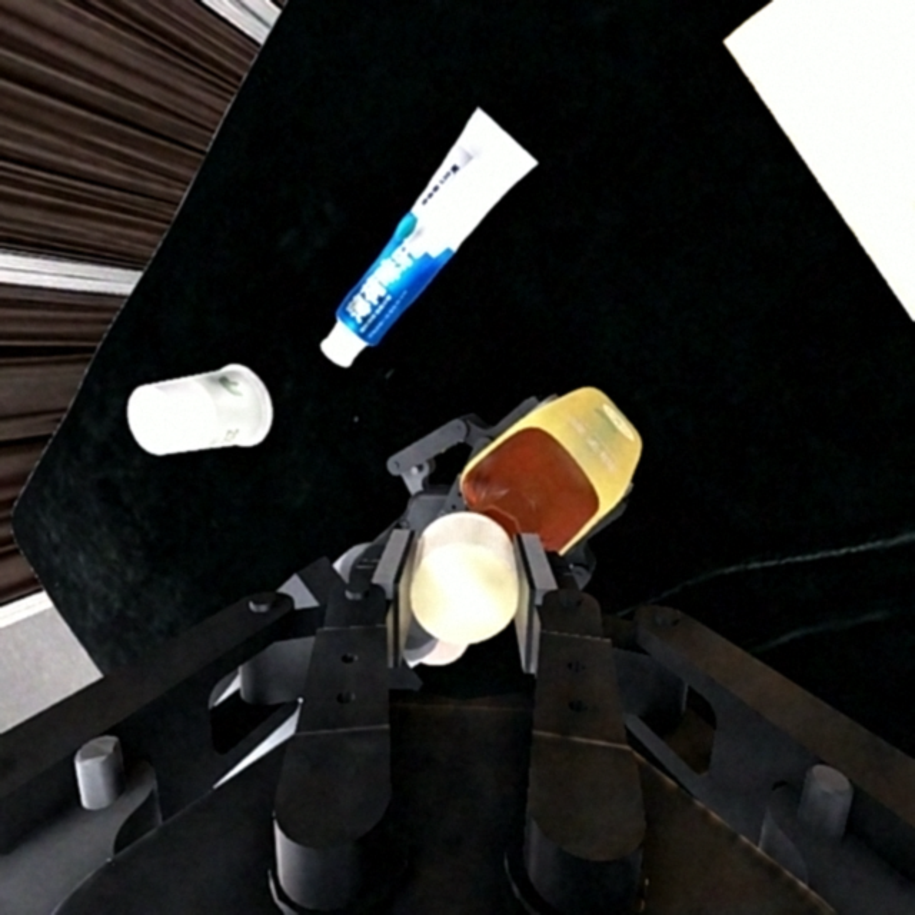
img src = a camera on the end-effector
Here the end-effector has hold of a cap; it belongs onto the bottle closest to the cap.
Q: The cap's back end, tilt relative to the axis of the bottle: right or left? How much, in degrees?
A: 21 degrees right

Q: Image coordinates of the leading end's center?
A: (465, 557)

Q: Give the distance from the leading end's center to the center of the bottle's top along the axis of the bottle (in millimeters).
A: 18.9

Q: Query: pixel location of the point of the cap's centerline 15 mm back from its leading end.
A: (465, 579)

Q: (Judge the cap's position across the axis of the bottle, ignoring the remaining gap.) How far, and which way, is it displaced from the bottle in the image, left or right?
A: 2.0 mm left

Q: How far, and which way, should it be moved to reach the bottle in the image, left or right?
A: 2.0 mm right

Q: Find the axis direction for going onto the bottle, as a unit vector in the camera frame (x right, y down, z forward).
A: [0.39, -0.20, 0.90]

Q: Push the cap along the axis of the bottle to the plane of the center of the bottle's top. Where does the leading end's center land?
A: (486, 537)

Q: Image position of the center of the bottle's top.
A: (491, 538)

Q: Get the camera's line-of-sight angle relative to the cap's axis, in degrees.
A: 24

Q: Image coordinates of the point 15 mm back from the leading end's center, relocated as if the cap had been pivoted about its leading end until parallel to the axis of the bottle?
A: (446, 577)

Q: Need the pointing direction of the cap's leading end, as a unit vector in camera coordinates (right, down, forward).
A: [0.03, -0.23, 0.97]
